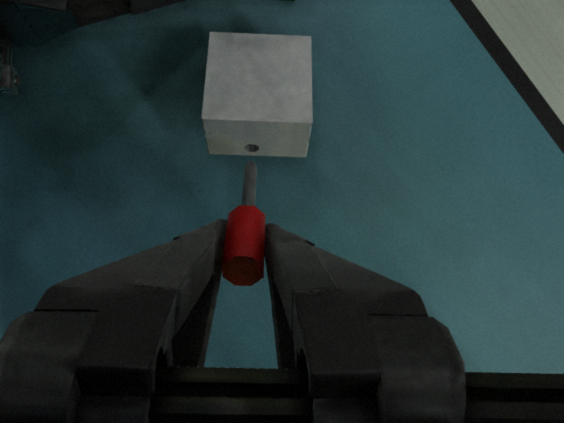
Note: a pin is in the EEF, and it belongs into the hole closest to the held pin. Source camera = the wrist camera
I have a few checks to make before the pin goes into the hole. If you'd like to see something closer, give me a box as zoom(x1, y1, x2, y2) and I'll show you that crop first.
zoom(180, 100, 310, 230)
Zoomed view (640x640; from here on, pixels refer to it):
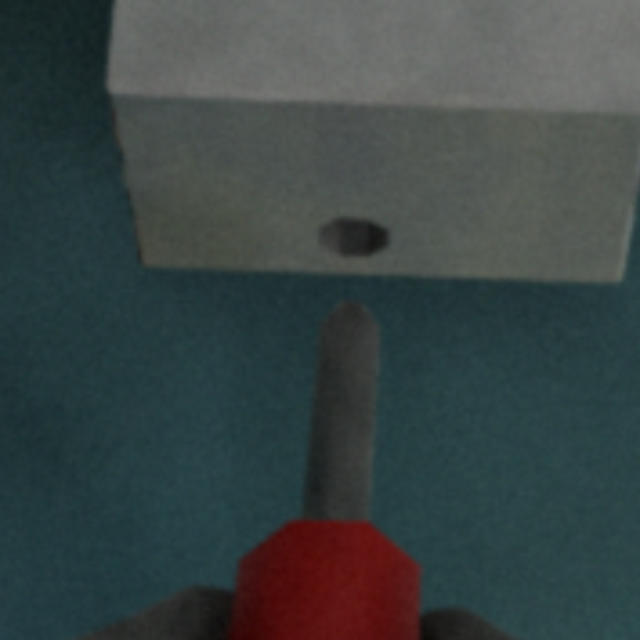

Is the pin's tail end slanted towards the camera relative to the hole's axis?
yes

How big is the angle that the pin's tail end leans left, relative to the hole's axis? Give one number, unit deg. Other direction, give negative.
1

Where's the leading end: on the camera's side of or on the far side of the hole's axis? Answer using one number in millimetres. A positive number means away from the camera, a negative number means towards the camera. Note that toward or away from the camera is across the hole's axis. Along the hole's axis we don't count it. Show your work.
Leading end at (351,311), hole at (352,237)
Gap along the axis ≈ 11.4 mm
Pushed straight in, it lands at (356,196)
Its miss has a component of 41.6 px towards the camera
Scale that way ≈ 5.99 px/mm
Offset = 41.6 / 5.99 = 6.9 mm
Final answer: -6.9

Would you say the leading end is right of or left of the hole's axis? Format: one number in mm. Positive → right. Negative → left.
0.2

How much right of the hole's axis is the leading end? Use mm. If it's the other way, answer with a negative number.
0.2

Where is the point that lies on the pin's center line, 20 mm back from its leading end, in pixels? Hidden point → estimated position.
(340,446)

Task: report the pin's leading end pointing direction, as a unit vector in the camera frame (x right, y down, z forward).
[-0.01, -0.61, 0.79]
